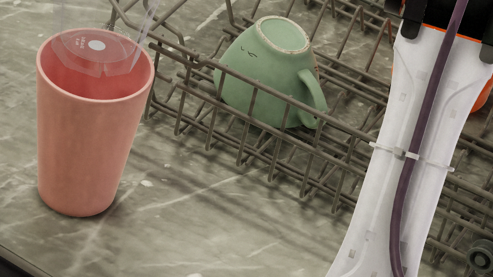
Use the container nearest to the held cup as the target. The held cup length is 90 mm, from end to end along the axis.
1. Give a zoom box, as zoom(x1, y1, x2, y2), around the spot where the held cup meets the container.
zoom(0, 0, 230, 230)
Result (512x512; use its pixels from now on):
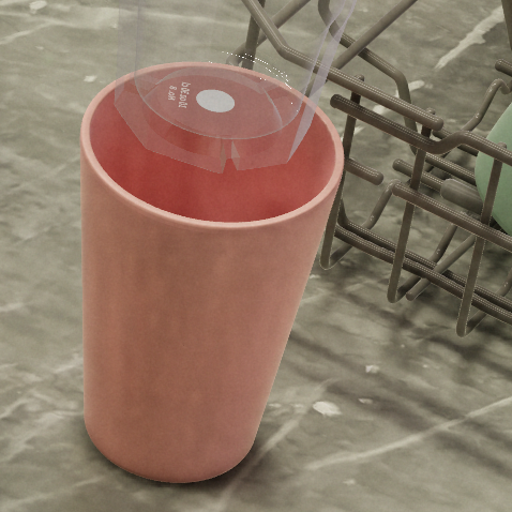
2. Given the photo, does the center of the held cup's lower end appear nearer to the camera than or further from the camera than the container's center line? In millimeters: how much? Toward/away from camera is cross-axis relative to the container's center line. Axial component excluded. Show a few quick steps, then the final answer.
Bottom at [212, 116], container at [213, 142]
Gap along the axis ≈ 3.2 mm
Pushed straight in, it lands at [211, 123]
Its miss has a component of 18.0 px further from the camera
Scale that way ≈ 1.85 px/mm
Offset = 18.0 / 1.85 = 9.7 mm
=> Further, 9.7 mm
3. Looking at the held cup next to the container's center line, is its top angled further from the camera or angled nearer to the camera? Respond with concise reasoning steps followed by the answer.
Bottom at [212, 116]
30 mm back along its center line: [227, 41]
If it were straight, that would be at [223, 44]
The difference has a component of 3.6 px further from the camera
At about 1.82 px/mm, that's 3.6 / 1.82 = 2.0 mm
Its top leans asin(2.0 / 30) = 4° that way, so its bottom points nearer to the camera
=> Further
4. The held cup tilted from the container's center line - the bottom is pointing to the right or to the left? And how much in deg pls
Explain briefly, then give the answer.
Bottom at [212, 116]
30 mm back along its center line: [227, 41]
If it were straight, that would be at [223, 44]
The difference has a component of 3.4 px to the right
At about 3.05 px/mm, that's 3.4 / 3.05 = 1.1 mm
Its top leans asin(1.1 / 30) = 2° that way, so its bottom points to the left
=> Left, 2°
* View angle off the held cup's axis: 56°
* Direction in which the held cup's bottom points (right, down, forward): [-0.21, 0.79, 0.58]
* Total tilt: 4°
